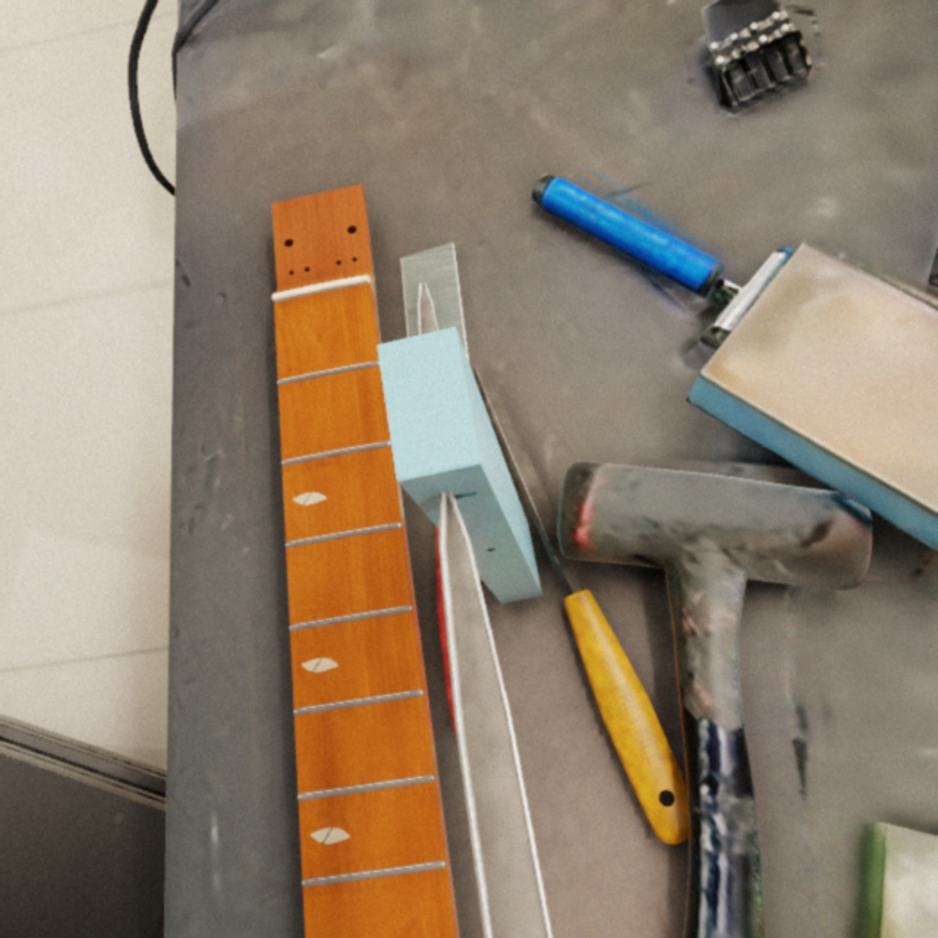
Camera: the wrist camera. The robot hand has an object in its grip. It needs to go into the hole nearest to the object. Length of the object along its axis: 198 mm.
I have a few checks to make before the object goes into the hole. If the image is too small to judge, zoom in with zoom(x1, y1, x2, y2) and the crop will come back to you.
zoom(350, 450, 550, 650)
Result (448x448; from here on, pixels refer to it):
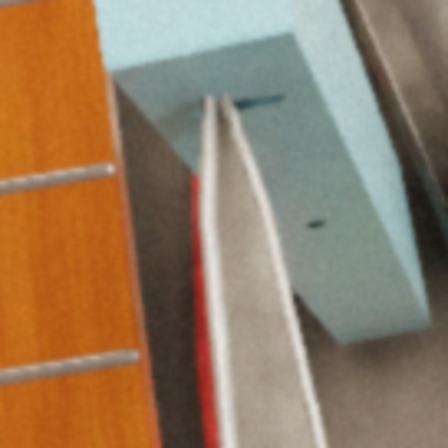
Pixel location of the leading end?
[215, 96]
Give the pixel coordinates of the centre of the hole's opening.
[239, 105]
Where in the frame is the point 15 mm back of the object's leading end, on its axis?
[241, 258]
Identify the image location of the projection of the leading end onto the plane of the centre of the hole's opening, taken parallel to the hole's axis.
[214, 91]
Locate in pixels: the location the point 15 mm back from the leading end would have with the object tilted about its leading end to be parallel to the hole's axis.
[243, 262]
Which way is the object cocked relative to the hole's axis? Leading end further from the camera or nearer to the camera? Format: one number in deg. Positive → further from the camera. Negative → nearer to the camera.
6
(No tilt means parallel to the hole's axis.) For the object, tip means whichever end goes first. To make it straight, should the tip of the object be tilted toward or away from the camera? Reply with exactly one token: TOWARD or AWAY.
TOWARD
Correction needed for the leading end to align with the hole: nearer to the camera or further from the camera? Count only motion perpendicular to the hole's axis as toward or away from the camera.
Further
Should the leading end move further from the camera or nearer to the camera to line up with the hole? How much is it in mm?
Further, 5.1 mm
